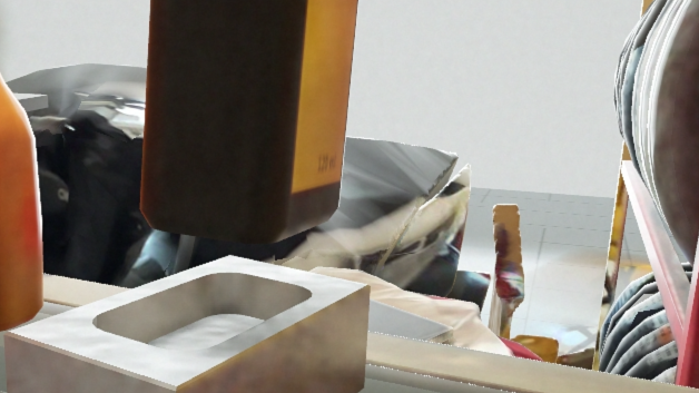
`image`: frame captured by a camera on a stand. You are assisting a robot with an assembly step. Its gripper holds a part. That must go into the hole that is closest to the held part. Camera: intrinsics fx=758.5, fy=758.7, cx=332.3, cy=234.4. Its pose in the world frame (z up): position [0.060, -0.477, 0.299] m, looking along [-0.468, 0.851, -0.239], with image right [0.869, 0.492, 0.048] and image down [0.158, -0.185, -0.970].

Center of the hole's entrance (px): x=210, y=305
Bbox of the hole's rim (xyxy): [74, 268, 325, 357]
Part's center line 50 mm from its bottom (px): x=262, y=18
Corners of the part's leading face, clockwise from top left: x=131, y=227, x=233, y=203, x=339, y=217, x=267, y=248
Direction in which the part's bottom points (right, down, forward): [-0.09, 0.98, 0.17]
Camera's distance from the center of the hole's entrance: 20.5 cm
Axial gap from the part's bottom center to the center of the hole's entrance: 24.1 mm
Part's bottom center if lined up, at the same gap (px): x=211, y=217
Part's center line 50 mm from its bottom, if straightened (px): x=251, y=17
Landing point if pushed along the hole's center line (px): x=245, y=312
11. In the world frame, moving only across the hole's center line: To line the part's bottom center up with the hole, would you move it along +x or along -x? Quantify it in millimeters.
-x, 10.4 mm
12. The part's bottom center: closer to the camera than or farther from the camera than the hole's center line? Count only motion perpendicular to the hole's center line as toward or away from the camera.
Closer
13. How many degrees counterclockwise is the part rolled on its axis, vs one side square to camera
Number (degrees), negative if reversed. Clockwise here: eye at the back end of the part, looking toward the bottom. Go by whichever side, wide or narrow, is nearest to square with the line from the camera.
-22.3
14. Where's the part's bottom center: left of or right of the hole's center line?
Right
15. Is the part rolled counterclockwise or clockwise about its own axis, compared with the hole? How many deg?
Counterclockwise, 12.6°
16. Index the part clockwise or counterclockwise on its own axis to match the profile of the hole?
Clockwise
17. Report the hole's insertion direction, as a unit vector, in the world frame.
[0.00, 0.00, -1.00]
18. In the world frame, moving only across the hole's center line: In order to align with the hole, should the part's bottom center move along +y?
No
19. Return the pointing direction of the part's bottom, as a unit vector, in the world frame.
[-0.01, -0.08, -1.00]
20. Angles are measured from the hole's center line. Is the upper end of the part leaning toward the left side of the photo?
No
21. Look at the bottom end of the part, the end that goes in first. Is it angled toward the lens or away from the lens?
toward
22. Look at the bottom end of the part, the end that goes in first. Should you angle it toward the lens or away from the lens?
away
